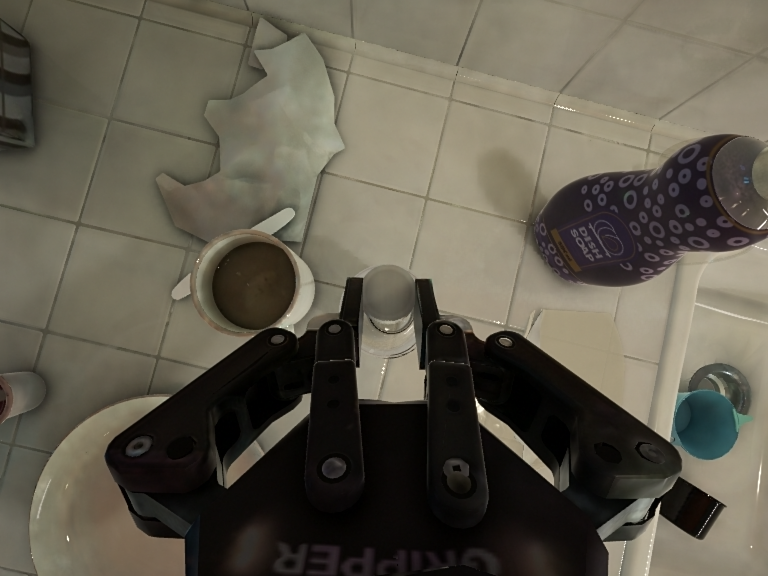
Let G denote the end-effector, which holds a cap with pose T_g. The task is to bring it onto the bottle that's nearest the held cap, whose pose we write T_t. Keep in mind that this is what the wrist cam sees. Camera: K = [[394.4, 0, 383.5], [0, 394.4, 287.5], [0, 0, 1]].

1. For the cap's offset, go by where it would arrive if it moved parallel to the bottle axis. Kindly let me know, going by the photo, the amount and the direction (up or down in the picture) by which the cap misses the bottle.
Up, 6.3 mm
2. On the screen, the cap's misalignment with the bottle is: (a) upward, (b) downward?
(a) upward
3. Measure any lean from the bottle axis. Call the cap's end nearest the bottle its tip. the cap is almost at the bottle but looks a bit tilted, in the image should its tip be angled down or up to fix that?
its tip should be angled up.
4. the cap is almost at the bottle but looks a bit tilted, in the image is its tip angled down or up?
its tip is angled down.
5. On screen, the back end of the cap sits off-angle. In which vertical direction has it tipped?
Up
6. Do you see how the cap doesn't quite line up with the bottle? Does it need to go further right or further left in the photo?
It needs to go further right.
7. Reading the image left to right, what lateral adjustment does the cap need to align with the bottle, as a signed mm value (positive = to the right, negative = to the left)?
+4.0 mm
